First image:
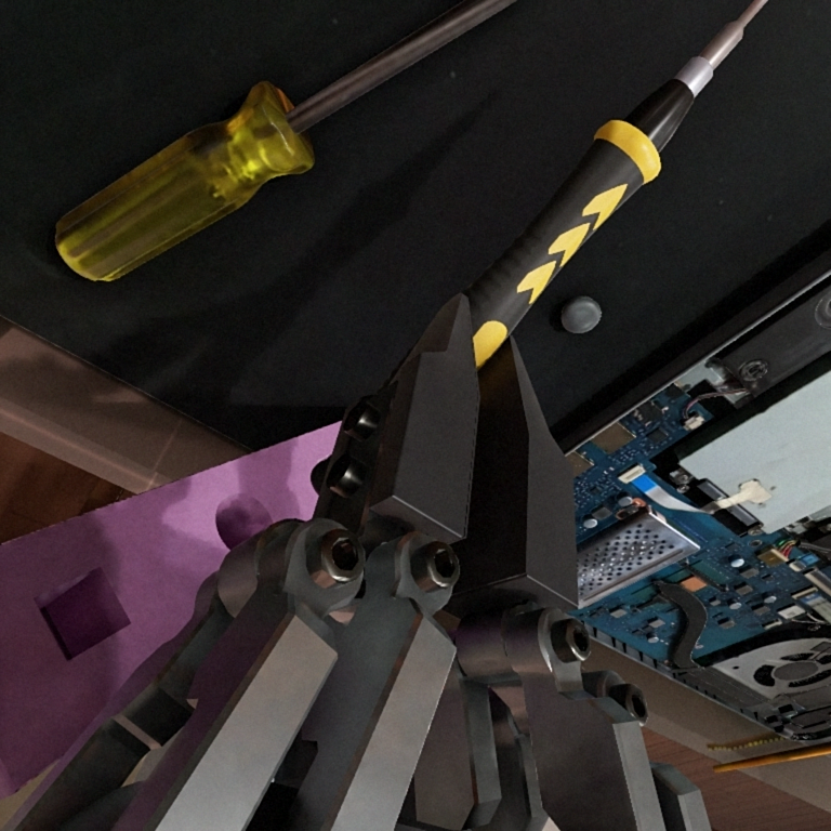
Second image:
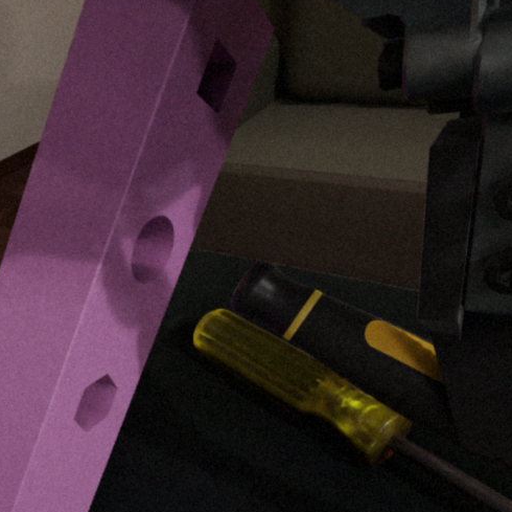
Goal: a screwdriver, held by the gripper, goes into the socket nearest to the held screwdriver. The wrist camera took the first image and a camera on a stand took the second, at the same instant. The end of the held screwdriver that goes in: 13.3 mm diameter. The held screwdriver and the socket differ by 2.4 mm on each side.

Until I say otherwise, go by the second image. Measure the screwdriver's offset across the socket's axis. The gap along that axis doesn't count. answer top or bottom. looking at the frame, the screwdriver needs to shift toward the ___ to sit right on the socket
top
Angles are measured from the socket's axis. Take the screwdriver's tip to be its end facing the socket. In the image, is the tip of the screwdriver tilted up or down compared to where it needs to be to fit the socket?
up
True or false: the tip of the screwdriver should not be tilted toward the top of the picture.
True
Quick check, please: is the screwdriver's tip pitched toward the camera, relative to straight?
Yes
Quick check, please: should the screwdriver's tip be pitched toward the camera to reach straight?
No
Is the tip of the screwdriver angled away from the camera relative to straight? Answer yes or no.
no
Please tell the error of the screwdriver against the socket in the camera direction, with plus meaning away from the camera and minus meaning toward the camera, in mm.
-4 mm
